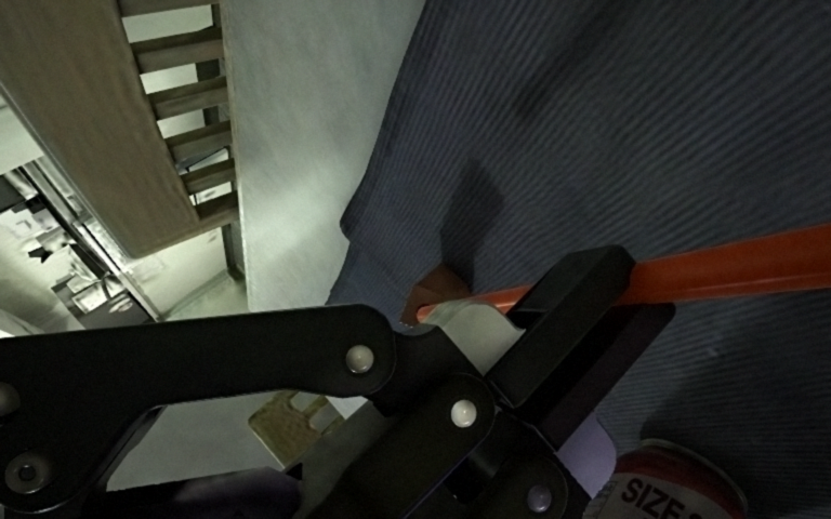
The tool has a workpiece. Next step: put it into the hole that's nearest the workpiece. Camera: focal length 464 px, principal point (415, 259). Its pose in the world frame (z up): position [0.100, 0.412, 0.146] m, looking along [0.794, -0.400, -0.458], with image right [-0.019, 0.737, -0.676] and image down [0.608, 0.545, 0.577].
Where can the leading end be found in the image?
(425, 315)
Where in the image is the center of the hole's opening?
(424, 313)
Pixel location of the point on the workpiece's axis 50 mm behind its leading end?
(470, 308)
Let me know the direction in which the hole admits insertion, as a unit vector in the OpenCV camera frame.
[0.02, 0.08, 1.00]
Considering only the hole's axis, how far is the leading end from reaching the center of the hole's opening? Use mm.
Hard to tell from nearly end-on: roughly 19 to 44 mm. A look from the side would settle it.
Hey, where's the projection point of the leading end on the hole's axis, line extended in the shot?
(425, 315)
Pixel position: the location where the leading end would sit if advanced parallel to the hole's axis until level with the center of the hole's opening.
(424, 313)
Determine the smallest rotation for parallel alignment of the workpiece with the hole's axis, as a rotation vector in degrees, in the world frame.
[10, 14, 8]
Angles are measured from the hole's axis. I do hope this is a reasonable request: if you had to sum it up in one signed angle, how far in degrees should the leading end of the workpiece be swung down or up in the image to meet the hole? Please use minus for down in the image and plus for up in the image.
+4.7°
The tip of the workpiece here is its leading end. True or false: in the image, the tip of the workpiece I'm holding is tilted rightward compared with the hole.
False
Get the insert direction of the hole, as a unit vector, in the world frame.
[0.84, -0.34, -0.42]
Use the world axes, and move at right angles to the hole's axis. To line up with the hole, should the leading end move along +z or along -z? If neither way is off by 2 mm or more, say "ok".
ok
